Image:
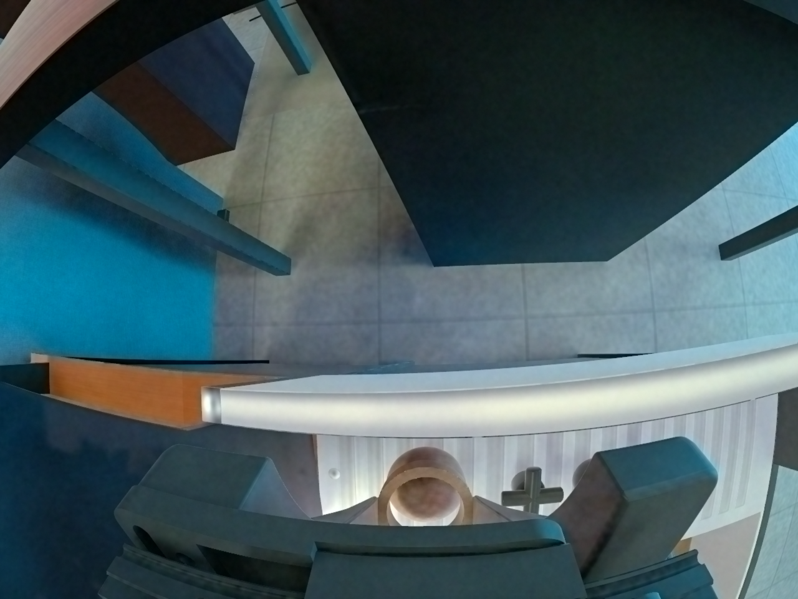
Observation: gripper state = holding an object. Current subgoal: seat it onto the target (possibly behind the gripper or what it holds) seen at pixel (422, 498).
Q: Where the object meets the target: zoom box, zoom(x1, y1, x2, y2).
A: zoom(350, 390, 500, 540)
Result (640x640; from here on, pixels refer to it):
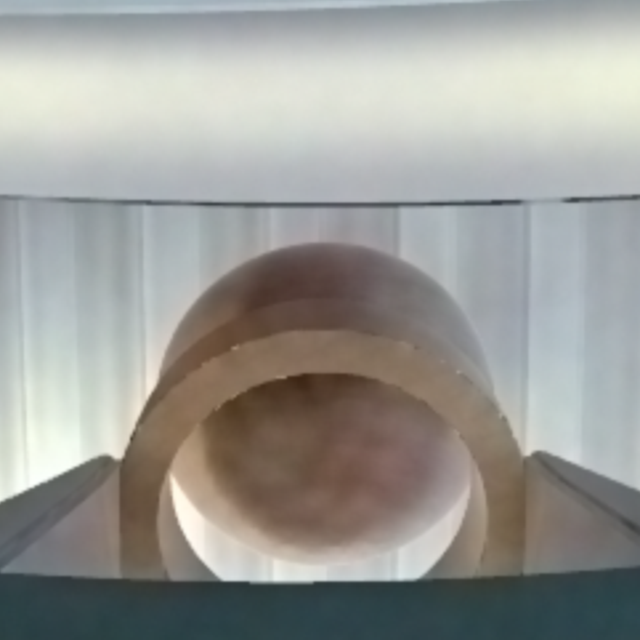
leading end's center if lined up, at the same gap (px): [303, 481]
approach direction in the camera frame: [0.16, 0.14, 0.98]
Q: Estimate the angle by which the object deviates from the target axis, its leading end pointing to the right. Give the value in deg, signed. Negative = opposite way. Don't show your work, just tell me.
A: -4
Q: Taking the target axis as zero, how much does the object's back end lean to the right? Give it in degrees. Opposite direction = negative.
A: 4
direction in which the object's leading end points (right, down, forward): [0.06, 0.24, 0.97]
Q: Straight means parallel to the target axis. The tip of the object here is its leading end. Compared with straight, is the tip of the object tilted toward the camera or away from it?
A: The tip is tilted 7° away from the camera.
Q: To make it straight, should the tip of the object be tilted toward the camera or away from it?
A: The tip should be tilted 7° toward the camera.
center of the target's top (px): [308, 465]
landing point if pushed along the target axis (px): [325, 464]
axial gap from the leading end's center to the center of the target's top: 4.4 mm
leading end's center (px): [321, 479]
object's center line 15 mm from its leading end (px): [322, 524]
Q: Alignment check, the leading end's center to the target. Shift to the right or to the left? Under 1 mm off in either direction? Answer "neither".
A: left
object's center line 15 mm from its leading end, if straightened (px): [307, 537]
